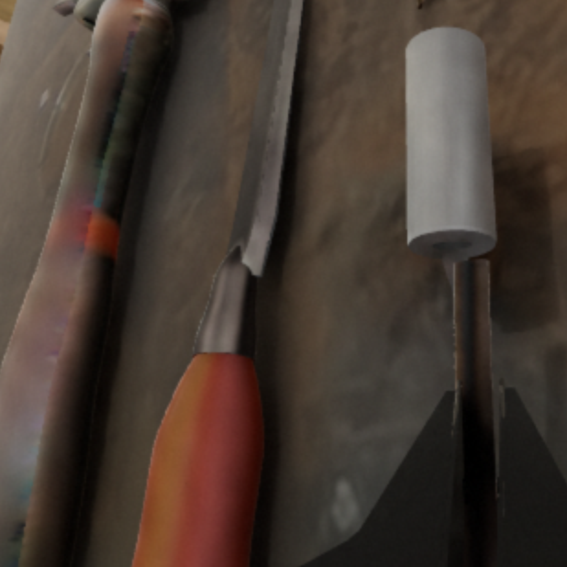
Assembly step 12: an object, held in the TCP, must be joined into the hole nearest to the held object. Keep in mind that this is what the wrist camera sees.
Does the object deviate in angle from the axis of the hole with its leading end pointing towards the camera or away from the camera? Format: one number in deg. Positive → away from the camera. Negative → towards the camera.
-2
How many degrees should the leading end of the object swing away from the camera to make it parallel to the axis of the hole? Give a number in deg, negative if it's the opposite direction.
+2
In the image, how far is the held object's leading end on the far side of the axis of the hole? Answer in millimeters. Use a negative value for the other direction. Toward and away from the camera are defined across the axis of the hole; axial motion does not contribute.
-5.6
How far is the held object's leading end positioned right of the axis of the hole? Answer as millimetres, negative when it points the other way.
+2.4
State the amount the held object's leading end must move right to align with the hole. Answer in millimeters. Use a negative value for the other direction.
-2.4
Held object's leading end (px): (470, 261)
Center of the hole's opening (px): (452, 245)
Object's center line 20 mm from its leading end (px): (477, 422)
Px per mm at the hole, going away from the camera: 2.4
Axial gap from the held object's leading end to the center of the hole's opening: 4.3 mm
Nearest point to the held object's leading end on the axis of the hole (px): (453, 274)
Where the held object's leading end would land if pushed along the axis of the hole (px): (469, 230)
